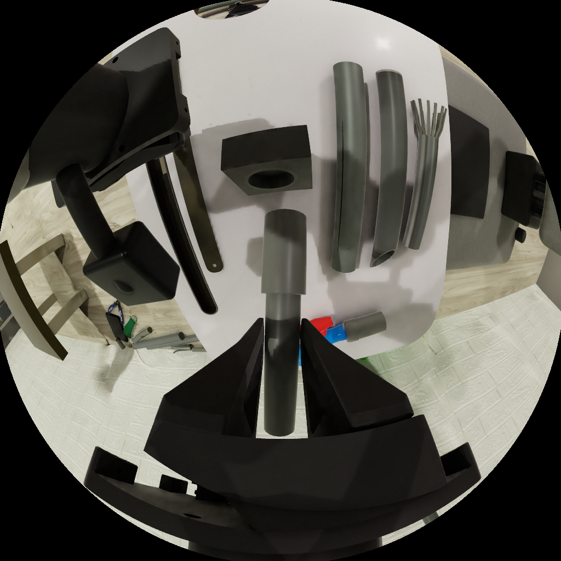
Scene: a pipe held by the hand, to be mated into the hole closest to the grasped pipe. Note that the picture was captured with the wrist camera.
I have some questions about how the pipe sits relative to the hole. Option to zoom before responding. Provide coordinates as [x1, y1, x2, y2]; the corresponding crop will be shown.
[120, 150, 370, 400]
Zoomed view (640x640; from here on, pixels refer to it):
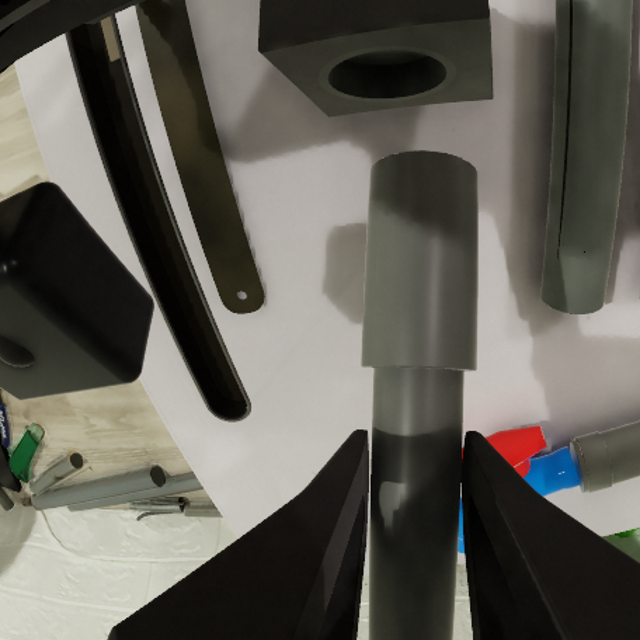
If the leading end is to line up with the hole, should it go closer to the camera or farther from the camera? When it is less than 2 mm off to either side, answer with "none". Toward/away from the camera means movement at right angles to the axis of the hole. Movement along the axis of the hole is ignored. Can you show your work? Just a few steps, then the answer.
Leading end at [423, 173], hole at [387, 77]
Gap along the axis ≈ 27.3 mm
Pushed straight in, it lands at [417, 74]
Its miss has a component of 0.7 px closer to the camera
Scale that way ≈ 1.54 px/mm
Offset = 0.7 / 1.54 = 0.5 mm
So: none
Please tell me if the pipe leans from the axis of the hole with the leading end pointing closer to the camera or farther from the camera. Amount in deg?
11° farther
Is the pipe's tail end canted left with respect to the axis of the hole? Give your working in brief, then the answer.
Leading end at [423, 173]
50 mm back along its center line: [418, 378]
If it were straight, that would be at [435, 375]
The difference has a component of 17.0 px left
At about 4.19 px/mm, that's 17.0 / 4.19 = 4.1 mm
Its tail end leans asin(4.1 / 50) = 5° that way, so its leading end points right
So: Yes
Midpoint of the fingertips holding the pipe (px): [415, 451]
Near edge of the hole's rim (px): [384, 50]
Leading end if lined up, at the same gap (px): [392, 176]
